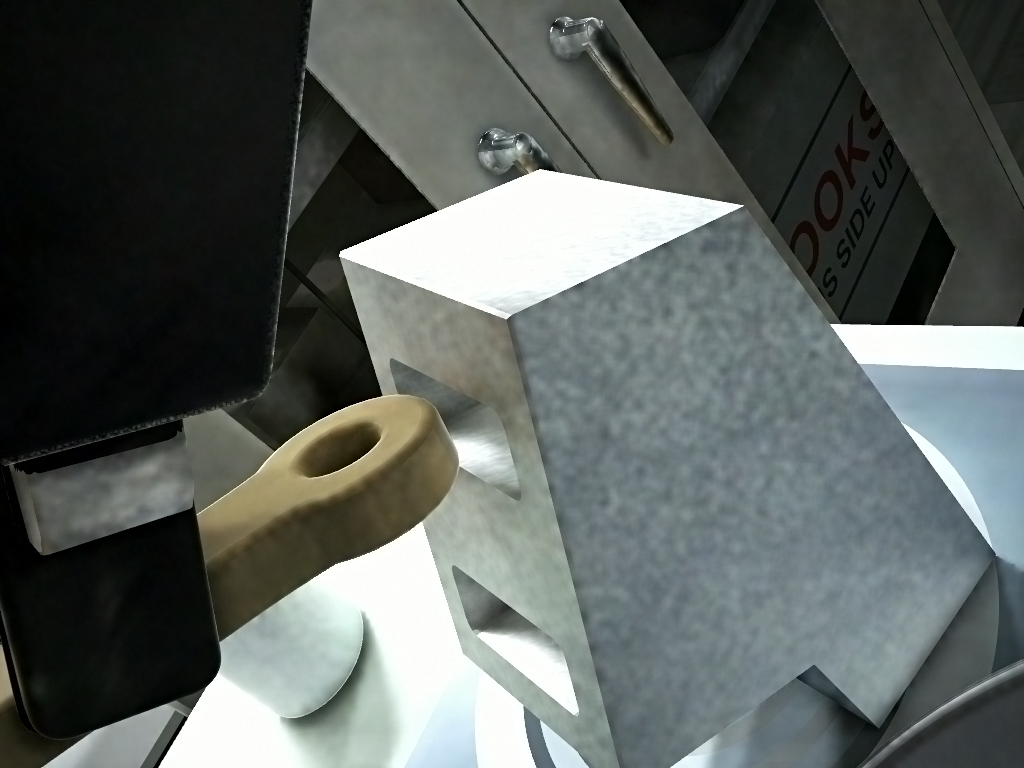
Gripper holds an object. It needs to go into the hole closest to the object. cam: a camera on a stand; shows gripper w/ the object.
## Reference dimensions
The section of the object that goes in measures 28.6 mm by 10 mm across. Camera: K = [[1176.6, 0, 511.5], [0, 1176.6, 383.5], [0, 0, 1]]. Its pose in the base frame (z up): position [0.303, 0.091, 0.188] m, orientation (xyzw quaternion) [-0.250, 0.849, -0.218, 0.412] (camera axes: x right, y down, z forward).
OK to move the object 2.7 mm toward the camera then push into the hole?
Not yet. That move goes the wrong way. Tilt the object's rear end 7° up in the image and 3° toward the camera, pivoting on its leading end. Turn it 5° clockwise, as seen from its rear end. Move the object 2.7 mm away from the camera. Then guide it straight in.

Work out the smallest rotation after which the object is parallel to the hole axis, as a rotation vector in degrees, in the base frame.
[8, 0, -1]

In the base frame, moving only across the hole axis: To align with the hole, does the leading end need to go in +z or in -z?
-z

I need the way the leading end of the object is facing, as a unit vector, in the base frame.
[0.01, -0.93, -0.36]
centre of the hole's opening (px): (451, 425)
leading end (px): (436, 421)
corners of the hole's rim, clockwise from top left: (386, 354), (500, 412), (524, 505), (411, 436)
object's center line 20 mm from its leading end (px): (320, 499)
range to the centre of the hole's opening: 17.1 cm
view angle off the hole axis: 69°
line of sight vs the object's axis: 73°
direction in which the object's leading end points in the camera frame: [0.77, -0.52, 0.37]
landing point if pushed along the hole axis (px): (452, 413)
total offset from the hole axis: 3.1 mm
